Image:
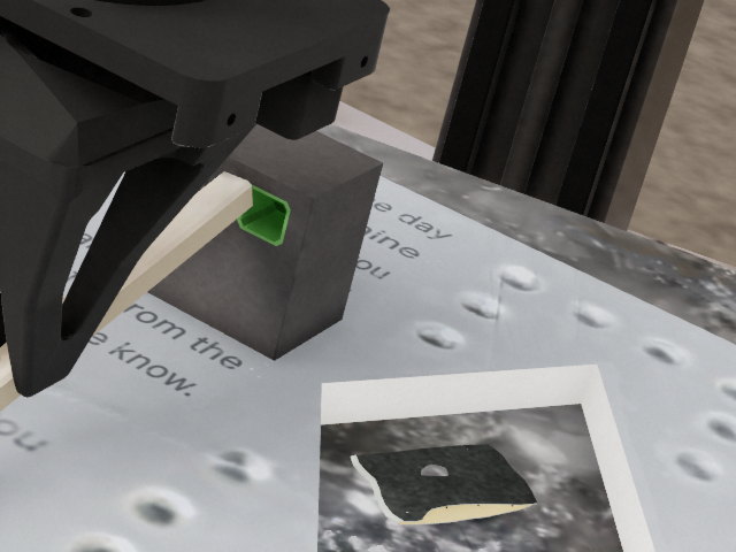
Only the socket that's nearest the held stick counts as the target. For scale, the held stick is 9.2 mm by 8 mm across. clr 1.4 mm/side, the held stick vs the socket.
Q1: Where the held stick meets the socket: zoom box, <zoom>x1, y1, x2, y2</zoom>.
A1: <zoom>170, 80, 360, 270</zoom>
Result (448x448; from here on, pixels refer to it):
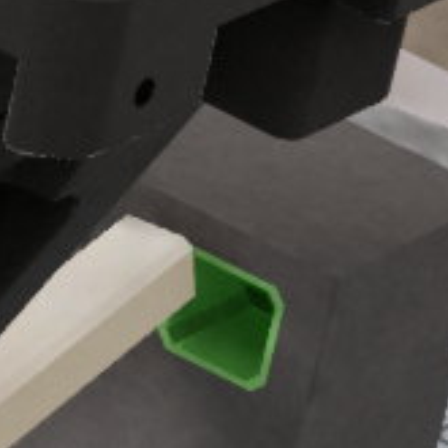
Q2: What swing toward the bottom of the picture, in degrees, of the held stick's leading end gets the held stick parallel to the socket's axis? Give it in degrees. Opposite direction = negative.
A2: 10
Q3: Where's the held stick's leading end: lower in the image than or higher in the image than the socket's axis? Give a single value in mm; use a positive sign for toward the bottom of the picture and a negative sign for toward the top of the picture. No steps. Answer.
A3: -8
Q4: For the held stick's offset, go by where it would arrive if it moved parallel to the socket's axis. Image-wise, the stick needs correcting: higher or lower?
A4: Lower
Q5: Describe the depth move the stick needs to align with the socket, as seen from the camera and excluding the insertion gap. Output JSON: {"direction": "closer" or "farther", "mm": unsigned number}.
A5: {"direction": "closer", "mm": 1}
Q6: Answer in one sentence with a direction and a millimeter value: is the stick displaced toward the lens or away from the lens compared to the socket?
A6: It is displaced 1 mm away from the lens.
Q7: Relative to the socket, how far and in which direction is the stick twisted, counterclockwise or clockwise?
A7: It's twisted 6° counterclockwise.
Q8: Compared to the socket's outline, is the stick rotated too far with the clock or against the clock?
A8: against
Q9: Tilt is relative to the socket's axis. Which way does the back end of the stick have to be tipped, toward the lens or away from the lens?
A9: Toward the lens
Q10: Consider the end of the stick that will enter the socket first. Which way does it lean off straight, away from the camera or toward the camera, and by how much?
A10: Toward the camera, 11°
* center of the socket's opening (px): (220, 318)
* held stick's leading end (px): (158, 257)
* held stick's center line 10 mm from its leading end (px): (99, 304)
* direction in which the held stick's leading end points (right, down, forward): [0.56, -0.51, 0.66]
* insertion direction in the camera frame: [0.51, -0.30, 0.81]
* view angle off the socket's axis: 38 deg
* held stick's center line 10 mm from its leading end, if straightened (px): (102, 283)
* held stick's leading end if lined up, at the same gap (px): (197, 329)
